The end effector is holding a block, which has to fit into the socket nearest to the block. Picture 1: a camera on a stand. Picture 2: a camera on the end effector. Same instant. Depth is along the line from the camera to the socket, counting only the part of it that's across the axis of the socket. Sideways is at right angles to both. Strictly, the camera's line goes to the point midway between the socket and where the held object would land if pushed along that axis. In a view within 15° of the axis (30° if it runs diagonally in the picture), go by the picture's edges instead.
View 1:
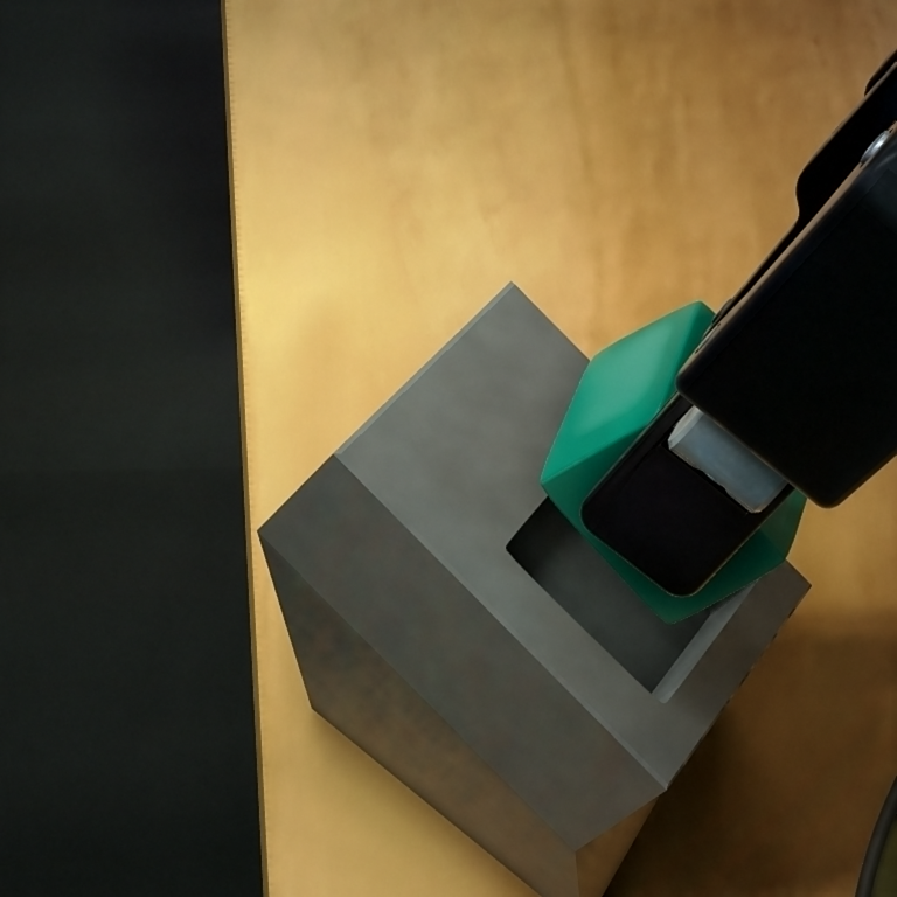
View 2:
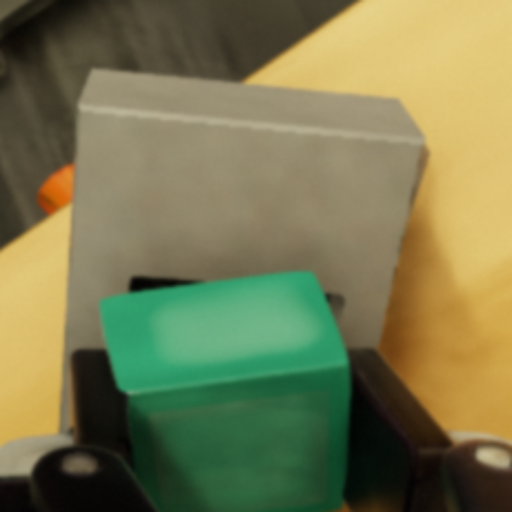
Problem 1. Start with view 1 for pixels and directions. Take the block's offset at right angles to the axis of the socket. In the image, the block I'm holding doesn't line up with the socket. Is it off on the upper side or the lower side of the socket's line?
upper
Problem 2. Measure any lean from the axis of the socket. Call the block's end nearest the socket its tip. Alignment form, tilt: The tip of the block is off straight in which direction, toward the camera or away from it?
The tip is off straight by 10° toward the camera.
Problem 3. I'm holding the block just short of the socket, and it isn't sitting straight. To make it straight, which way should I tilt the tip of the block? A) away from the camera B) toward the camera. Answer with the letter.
A
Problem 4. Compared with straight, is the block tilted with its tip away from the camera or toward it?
It's tilted with its tip toward the camera.
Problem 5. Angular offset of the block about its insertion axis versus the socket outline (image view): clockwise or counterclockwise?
counterclockwise
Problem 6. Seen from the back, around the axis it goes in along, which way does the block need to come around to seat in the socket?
Clockwise
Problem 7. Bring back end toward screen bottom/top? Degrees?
Toward screen top, 11°
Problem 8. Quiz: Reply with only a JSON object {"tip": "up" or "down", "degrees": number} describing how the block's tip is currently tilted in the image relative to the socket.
{"tip": "up", "degrees": 11}
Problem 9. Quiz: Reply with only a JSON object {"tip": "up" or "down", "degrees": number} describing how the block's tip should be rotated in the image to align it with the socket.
{"tip": "down", "degrees": 11}
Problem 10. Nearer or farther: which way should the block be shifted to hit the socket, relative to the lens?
Farther
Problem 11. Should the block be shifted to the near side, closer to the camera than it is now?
No
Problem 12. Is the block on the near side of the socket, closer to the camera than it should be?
Yes
